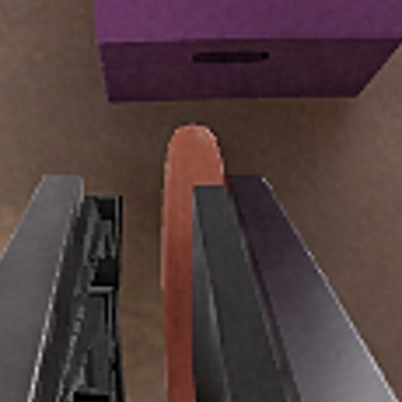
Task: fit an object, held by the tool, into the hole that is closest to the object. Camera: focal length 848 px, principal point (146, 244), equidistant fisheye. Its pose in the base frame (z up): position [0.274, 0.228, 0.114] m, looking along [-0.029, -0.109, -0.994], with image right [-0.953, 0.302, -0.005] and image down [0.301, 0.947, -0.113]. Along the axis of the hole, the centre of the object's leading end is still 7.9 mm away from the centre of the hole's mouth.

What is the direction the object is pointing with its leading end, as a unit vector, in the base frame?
[-0.25, -0.97, 0.02]
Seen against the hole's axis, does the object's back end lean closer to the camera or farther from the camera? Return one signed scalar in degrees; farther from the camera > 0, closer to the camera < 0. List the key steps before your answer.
If it were straight, the object would be seen about 76° from end-on
It's seen about 77° from end-on
Its back end leans 77 - 76 = 1° farther from the camera, so its leading end points closer to the camera
Answer: 1
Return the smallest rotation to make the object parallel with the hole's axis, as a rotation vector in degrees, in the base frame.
[1, 0, -1]
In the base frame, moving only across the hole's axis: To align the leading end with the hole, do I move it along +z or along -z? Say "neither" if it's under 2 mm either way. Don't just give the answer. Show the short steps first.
Move right ≈ 4.6 mm, along [-0.96, 0.26, 0.09]
Move farther from the camera ≈ 1.3 mm, along [-0.08, 0.02, -1.00]
z: 4.6 × 0.09 + 1.3 × -1.0 = -0.9 mm
Answer: neither
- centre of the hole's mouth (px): (229, 57)
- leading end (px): (191, 125)
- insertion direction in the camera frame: [-0.04, -0.99, 0.11]
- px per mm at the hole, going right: 9.1
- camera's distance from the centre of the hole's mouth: 9.4 cm
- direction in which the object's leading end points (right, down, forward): [-0.05, -0.99, 0.09]
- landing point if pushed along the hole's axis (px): (187, 55)
